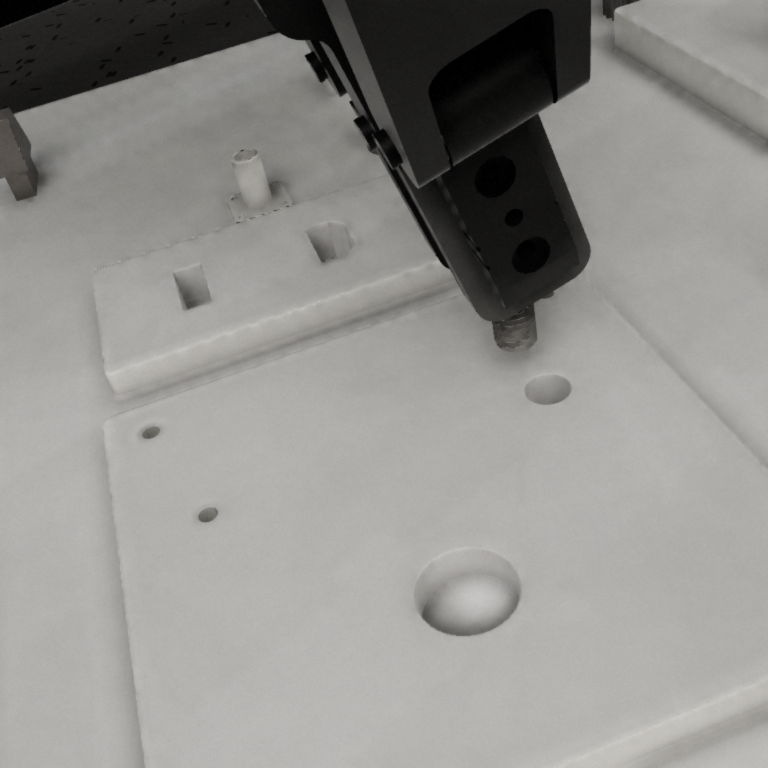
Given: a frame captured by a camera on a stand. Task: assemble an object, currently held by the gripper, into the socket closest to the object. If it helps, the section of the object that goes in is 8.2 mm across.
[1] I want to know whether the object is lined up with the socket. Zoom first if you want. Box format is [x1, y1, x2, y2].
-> [440, 280, 620, 460]
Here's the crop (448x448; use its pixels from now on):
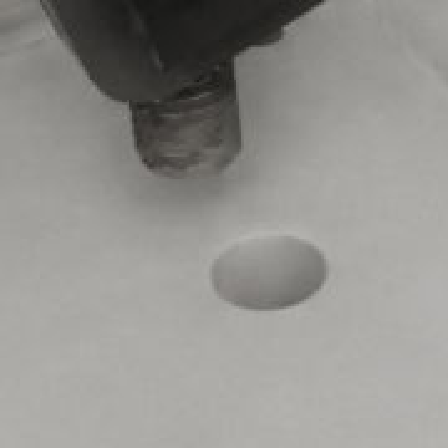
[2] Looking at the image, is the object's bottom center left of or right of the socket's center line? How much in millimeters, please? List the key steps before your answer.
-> Bottom at (188, 146), socket at (268, 270)
Gap along the axis ≈ 10.5 mm
Pushed straight in, it lands at (201, 248)
Its miss has a component of 63.2 px left
Scale that way ≈ 12.75 px/mm
Offset = 63.2 / 12.75 = 5.0 mm
Answer: Left, 5.0 mm
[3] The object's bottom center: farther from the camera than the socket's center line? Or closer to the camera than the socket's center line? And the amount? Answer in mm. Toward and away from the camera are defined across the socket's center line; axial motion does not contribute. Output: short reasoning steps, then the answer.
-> Bottom at (188, 146), socket at (268, 270)
Gap along the axis ≈ 10.5 mm
Pushed straight in, it lands at (201, 248)
Its miss has a component of 28.8 px farther from the camera
Scale that way ≈ 8.26 px/mm
Offset = 28.8 / 8.26 = 3.5 mm
Answer: Farther, 3.5 mm
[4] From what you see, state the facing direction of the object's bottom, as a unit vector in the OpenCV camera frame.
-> [0.18, 0.75, 0.64]
